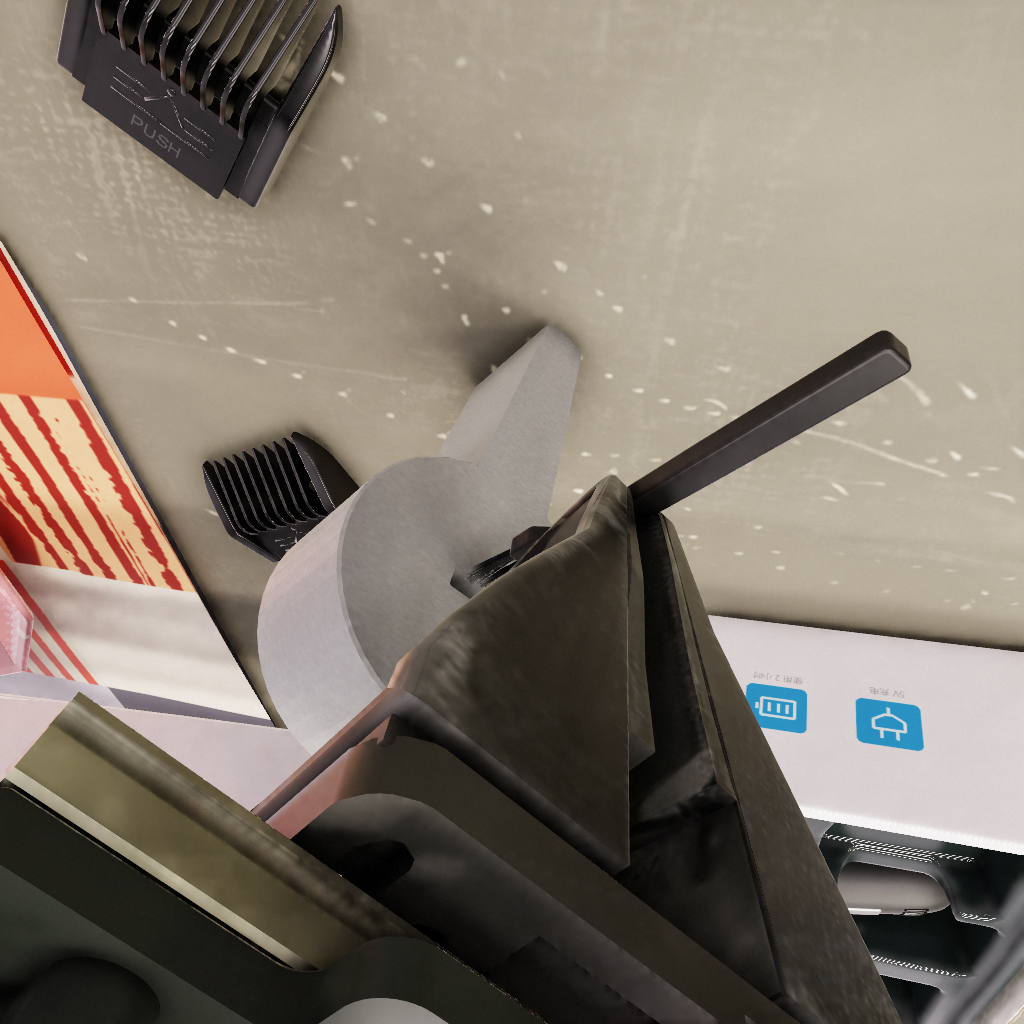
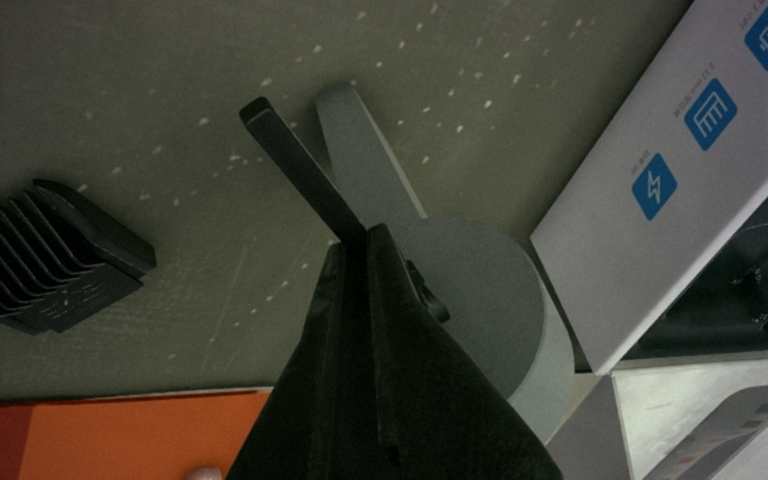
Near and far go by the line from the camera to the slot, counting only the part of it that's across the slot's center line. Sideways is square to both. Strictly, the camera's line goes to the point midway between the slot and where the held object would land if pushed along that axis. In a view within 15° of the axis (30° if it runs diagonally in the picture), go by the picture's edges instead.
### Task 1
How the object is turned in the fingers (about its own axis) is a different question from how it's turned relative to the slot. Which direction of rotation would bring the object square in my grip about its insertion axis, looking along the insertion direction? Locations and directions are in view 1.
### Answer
Clockwise
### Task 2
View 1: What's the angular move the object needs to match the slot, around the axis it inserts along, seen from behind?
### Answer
10 degrees clockwise
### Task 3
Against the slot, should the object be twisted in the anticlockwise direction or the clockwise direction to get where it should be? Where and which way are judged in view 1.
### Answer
clockwise
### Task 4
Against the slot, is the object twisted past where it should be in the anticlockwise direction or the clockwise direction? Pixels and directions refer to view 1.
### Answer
anticlockwise
